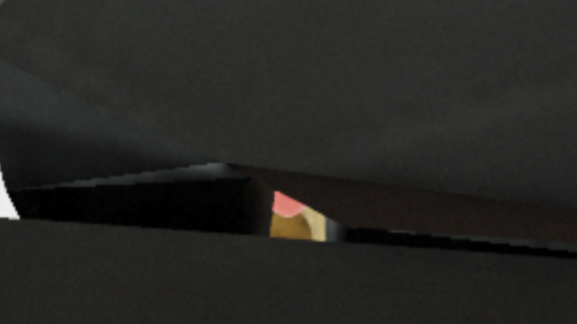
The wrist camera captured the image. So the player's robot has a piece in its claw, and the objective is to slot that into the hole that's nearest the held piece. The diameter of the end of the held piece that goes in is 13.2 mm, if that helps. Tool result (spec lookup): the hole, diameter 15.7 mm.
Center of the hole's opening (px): (290, 231)
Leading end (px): (287, 197)
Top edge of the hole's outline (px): (289, 203)
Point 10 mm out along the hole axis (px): (291, 227)
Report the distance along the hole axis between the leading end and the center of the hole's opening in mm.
Hard to tell from nearly end-on: about 16 to 42 mm. A side view would settle it.
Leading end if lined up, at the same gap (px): (293, 217)
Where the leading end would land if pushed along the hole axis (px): (284, 213)
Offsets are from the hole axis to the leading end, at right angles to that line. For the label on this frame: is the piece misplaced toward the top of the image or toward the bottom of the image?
Top
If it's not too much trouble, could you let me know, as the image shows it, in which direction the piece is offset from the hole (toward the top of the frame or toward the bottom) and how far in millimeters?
Toward the top of the frame, 5.2 mm
